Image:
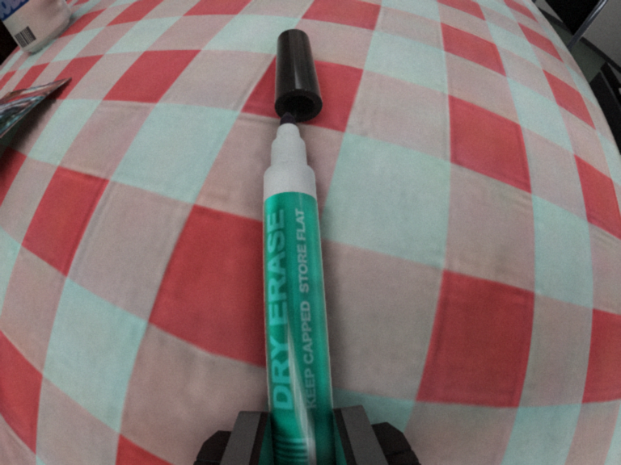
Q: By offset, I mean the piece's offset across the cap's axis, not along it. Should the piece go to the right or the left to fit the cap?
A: It should go to the right.

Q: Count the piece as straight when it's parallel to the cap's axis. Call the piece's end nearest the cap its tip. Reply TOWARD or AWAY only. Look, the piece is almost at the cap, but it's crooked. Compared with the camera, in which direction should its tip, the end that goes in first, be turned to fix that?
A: TOWARD

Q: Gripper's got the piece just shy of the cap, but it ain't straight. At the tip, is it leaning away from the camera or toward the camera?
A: Away

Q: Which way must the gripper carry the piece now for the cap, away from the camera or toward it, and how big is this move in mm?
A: Toward the camera, 1.6 mm.
